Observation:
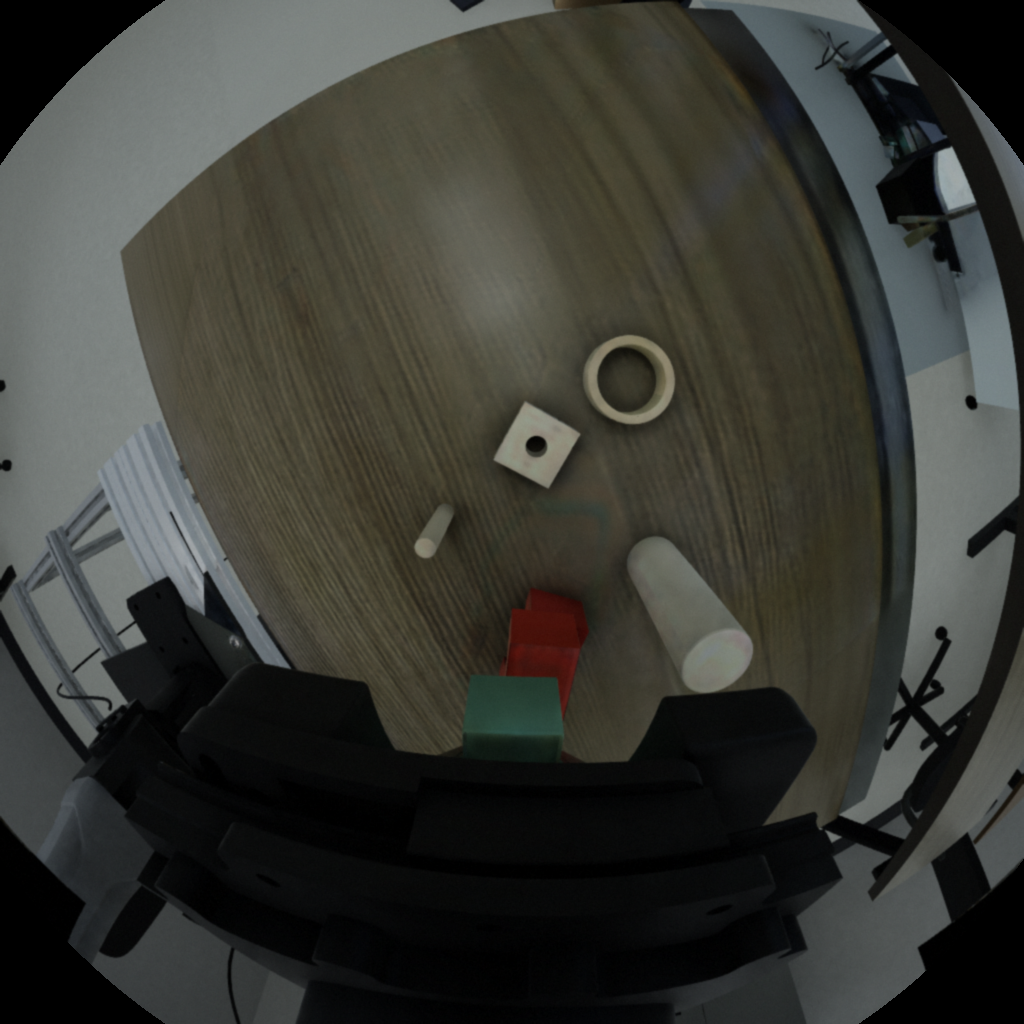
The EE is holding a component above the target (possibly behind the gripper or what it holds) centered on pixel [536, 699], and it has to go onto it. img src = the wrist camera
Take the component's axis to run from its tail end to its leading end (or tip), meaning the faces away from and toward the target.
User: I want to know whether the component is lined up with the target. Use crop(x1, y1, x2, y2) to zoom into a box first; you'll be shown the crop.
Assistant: crop(350, 500, 670, 820)
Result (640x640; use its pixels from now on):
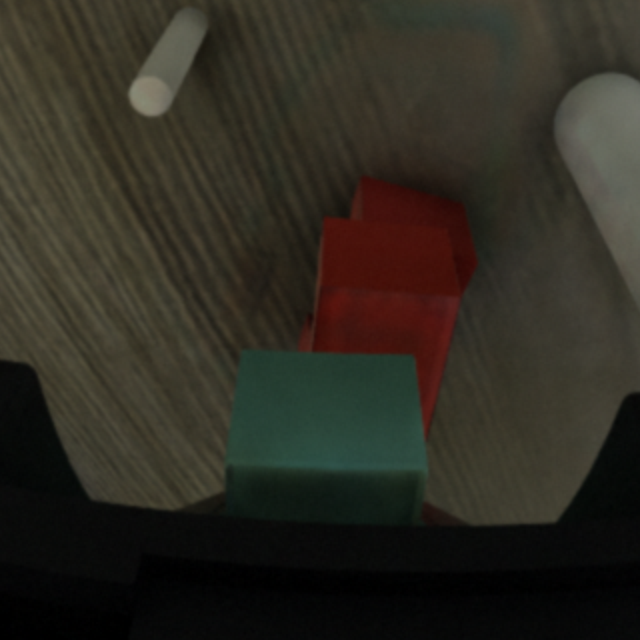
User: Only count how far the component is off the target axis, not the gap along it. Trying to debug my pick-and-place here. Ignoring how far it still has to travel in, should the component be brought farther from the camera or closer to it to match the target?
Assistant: Farther
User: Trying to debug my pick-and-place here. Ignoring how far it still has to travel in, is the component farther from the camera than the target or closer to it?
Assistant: Closer
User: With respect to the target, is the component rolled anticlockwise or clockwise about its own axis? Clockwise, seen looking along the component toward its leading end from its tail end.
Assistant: anticlockwise
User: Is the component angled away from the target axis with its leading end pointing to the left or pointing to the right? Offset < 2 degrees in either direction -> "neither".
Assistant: neither
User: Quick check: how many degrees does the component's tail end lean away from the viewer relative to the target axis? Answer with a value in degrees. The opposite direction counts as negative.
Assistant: -1
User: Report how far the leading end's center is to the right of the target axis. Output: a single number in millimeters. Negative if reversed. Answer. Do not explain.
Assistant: -10.3
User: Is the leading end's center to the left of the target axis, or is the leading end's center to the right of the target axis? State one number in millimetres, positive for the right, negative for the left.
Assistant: -10.3
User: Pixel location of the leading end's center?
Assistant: (322, 469)
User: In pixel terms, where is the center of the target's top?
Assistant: (372, 398)
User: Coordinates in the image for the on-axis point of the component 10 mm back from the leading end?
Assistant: (321, 508)
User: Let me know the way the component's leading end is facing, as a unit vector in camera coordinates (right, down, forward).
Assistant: [0.01, -0.29, 0.96]
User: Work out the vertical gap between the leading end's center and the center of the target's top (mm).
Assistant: 29.8 mm
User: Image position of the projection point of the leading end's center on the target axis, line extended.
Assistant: (375, 496)
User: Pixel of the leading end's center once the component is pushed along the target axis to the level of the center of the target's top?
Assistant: (325, 371)
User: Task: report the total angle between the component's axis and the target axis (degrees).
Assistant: 1 degree
